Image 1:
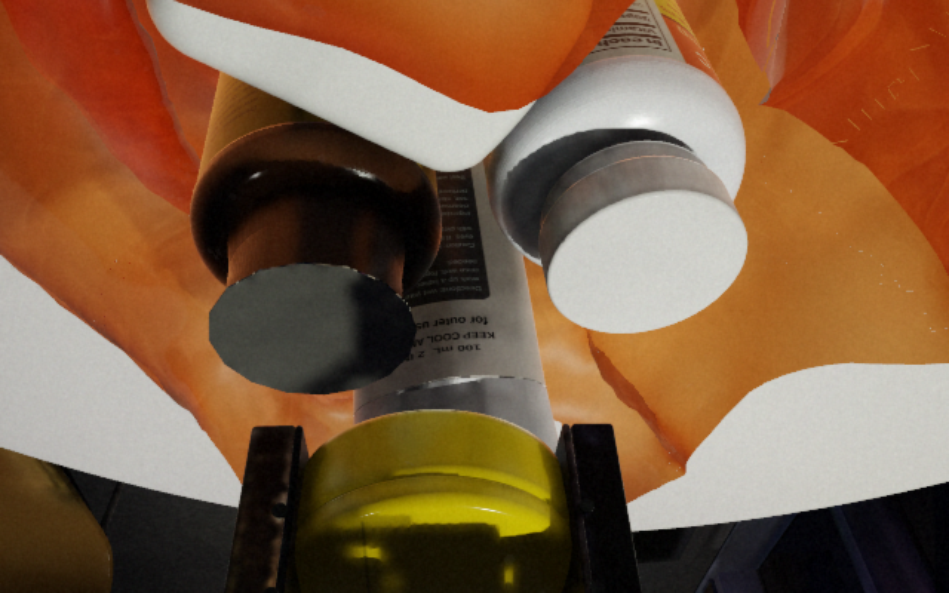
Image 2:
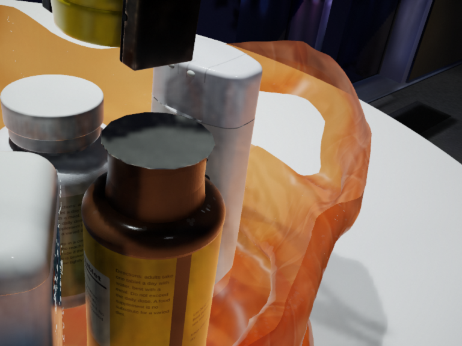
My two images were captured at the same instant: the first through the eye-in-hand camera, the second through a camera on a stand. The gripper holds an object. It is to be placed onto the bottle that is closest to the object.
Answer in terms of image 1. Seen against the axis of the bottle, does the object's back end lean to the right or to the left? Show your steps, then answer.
Leading end at (433, 490)
10 mm back along its center line: (433, 550)
If it were straight, that would be at (437, 552)
The difference has a component of 4.0 px to the left
At about 6.94 px/mm, that's 4.0 / 6.94 = 0.6 mm
Its back end leans asin(0.6 / 10) = 3° that way, so its leading end points to the right
=> left
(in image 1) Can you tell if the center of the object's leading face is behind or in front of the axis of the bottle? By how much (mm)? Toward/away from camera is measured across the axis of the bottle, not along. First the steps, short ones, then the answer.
Image 1: leading end at (433, 490), bottle at (314, 335)
Image 2: leading end at (121, 19), bottle at (158, 137)
Let g be the gap along the axis, d the offset away from image 1's camera, and s the offset to the right in image 1
s ≈ 19.2 mm
In image 1 it looks 22.9 mm out along the axis: 0.77 g + 0.63 d - 0.05 s = 22.9
In image 2 it looks -13.5 mm across the axis (right is positive): 0.81 d - 0.59 s = -13.5
Solving: g = 33.2 mm, d = -2.7 mm
=> in front, 2.7 mm
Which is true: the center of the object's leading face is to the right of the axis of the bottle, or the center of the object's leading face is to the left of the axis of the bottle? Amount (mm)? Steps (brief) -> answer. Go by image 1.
Leading end at (433, 490), bottle at (314, 335)
Gap along the axis ≈ 33.3 mm
Pushed straight on, it lands at (421, 324)
Its miss has a component of 107.2 px to the right
Scale that way ≈ 5.58 px/mm
Offset = 107.2 / 5.58 = 19.2 mm
=> right, 19.2 mm
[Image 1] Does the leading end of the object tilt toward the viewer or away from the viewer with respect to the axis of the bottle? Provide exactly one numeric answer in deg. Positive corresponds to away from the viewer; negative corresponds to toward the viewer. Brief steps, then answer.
Leading end at (433, 490)
10 mm back along its center line: (433, 550)
If it were straight, that would be at (437, 552)
The difference has a component of 2.1 px toward the viewer
At about 3.04 px/mm, that's 2.1 / 3.04 = 0.7 mm
Its back end leans asin(0.7 / 10) = 4° that way, so its leading end points away from the viewer
=> 4
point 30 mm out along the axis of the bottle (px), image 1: (307, 485)
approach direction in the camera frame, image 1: [-0.10, -0.74, 0.67]
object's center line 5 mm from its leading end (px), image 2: (120, 3)
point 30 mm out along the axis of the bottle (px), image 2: (163, 49)
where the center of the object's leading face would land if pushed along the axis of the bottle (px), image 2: (120, 115)
